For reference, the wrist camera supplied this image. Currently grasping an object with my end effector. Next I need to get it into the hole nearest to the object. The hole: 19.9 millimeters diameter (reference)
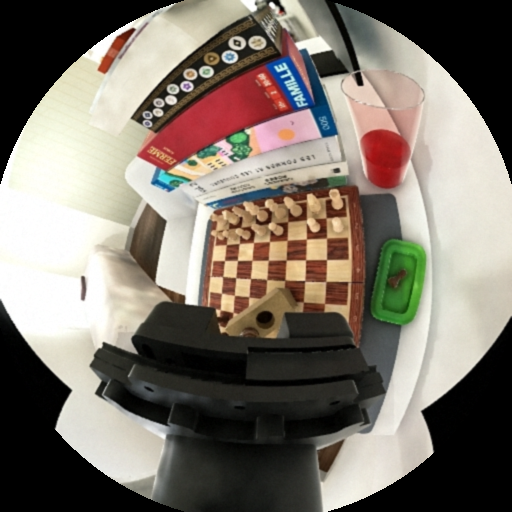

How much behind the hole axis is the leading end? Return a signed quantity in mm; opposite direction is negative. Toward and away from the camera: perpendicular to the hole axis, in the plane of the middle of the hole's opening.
+10.8

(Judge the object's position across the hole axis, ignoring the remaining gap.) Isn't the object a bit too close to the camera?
No

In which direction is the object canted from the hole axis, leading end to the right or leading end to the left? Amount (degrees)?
Can't tell exactly from this view: somewhere between 18° left and 34° right. I'd look again from closer, or from another side.

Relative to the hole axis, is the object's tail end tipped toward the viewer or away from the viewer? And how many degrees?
Unclear from this view: probably between 31° toward and 20° away. I'd look again from closer, or from another side.
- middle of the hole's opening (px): (265, 320)
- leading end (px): (249, 335)
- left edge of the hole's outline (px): (255, 321)
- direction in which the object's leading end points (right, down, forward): [-0.01, 0.11, 0.99]
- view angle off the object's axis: 18°
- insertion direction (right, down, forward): [-0.02, 0.10, 1.00]

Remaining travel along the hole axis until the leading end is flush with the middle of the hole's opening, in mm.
Unclear from this far: roughly 2 to 22 mm. A closer look would help.
